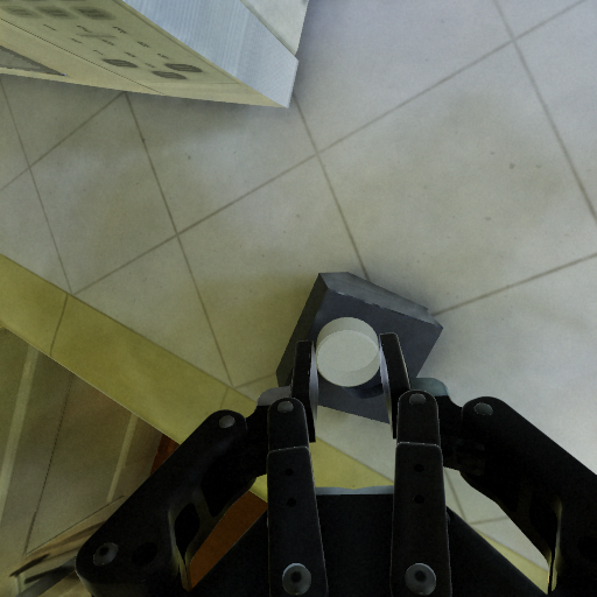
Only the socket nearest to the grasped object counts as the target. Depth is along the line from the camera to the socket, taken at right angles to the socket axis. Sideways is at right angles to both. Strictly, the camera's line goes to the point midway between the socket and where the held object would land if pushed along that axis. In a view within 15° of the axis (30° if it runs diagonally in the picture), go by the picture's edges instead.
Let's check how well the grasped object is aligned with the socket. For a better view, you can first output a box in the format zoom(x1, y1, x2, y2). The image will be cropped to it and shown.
zoom(220, 220, 450, 450)
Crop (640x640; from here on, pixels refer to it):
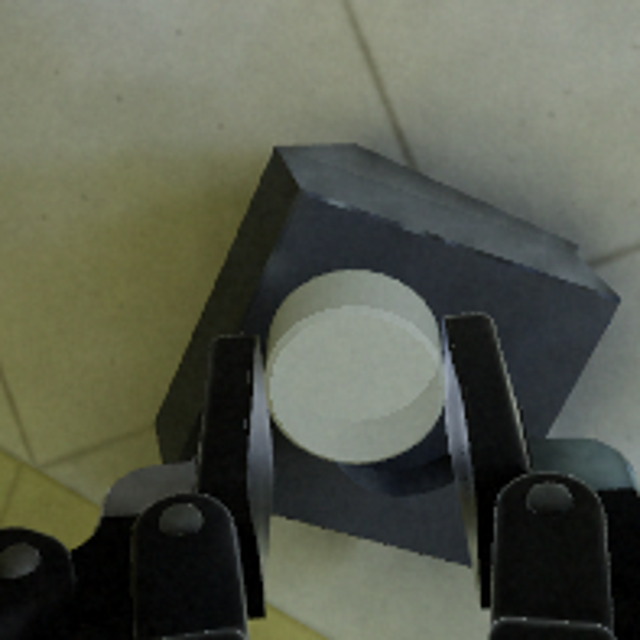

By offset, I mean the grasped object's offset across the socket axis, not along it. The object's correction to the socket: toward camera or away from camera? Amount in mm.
Away from camera, 22.0 mm.

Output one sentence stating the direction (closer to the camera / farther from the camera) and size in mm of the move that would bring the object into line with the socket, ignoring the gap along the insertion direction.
Move it 22.0 mm farther from the camera.

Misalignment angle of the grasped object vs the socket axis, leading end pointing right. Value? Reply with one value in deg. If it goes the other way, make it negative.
12

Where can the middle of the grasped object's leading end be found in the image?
[353, 347]

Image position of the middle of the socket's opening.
[415, 420]

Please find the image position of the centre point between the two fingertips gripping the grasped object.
[354, 378]

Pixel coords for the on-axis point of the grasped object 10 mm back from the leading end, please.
[354, 380]

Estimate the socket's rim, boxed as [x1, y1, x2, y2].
[328, 341, 500, 495]

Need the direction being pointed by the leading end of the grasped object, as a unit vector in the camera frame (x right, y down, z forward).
[0.09, -0.39, 0.92]

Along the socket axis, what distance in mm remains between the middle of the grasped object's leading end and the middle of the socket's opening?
6.1 mm

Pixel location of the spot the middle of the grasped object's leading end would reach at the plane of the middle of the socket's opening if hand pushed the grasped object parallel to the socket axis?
[344, 329]

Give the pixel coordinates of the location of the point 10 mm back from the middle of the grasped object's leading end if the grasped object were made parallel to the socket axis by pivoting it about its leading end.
[369, 378]
